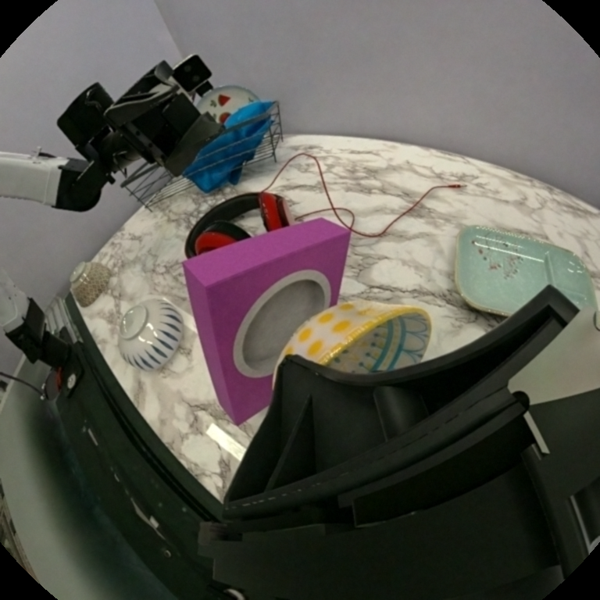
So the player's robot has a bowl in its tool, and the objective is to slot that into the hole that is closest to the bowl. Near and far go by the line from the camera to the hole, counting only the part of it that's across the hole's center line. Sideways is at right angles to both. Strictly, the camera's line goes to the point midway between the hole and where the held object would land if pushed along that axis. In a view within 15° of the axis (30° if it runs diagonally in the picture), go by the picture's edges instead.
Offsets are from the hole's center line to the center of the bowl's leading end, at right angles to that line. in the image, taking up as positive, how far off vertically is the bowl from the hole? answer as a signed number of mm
+7 mm
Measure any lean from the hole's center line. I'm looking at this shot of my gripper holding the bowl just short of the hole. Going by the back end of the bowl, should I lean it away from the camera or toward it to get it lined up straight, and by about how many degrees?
Away from the camera, 10.9°
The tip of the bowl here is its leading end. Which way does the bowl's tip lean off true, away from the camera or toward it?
Away
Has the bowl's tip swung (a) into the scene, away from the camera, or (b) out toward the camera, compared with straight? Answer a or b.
a
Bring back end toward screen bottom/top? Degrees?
Toward screen top, 8.2°
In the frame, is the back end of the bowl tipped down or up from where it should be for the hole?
down
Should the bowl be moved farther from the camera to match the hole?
No
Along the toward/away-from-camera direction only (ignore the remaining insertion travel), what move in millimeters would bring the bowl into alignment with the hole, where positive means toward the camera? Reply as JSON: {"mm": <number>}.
{"mm": 15}
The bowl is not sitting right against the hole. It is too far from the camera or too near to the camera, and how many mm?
Too far from the camera, by 15 mm.
